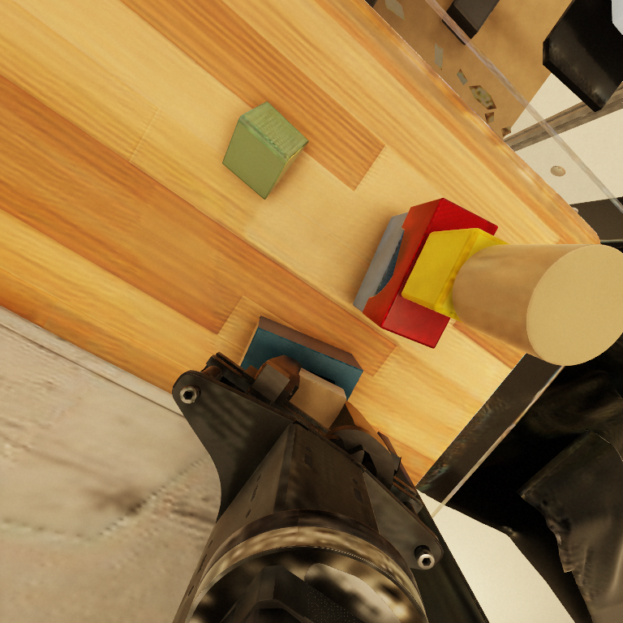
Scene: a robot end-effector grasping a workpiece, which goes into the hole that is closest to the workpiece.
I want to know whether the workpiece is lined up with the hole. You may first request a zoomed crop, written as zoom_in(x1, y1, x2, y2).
zoom_in(230, 320, 370, 460)
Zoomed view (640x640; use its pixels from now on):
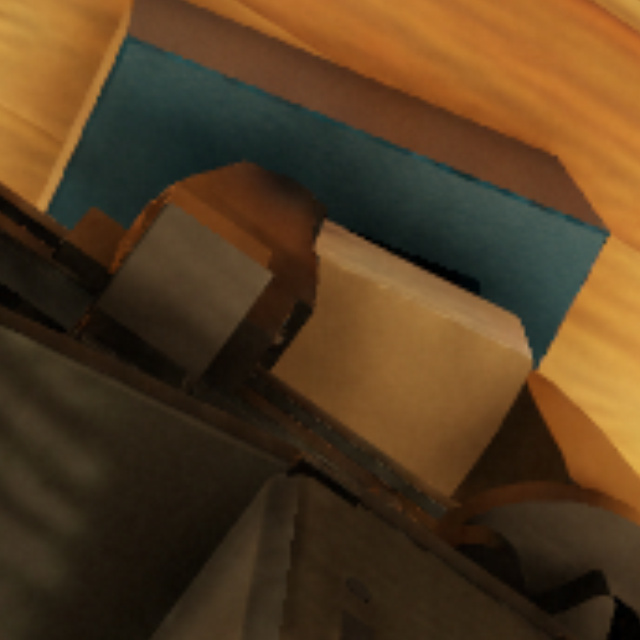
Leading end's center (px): (360, 368)
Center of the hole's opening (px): (318, 345)
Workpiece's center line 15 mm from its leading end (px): (358, 421)
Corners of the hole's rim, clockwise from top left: (255, 192), (484, 282), (377, 487), (151, 408)
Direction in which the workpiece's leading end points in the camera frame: [0.01, -0.07, 1.00]
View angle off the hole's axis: 30°
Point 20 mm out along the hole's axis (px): (333, 437)
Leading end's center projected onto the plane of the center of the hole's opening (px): (355, 346)
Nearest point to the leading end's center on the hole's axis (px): (322, 368)

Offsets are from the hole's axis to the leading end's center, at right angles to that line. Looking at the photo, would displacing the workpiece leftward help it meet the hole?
Yes

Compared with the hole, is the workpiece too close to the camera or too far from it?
Too far

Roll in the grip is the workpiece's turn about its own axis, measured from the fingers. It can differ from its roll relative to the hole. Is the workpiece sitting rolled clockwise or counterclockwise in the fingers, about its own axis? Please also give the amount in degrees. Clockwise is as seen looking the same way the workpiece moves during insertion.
Counterclockwise, 8°

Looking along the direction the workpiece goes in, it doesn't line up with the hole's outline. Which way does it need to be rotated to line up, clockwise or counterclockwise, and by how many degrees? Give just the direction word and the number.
counterclockwise 2

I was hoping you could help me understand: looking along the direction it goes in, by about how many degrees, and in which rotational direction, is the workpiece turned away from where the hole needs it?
2° clockwise

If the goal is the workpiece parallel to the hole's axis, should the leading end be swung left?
Yes

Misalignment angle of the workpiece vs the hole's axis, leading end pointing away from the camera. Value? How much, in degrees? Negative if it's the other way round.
10

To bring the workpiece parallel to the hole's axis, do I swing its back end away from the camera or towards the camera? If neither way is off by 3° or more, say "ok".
Away
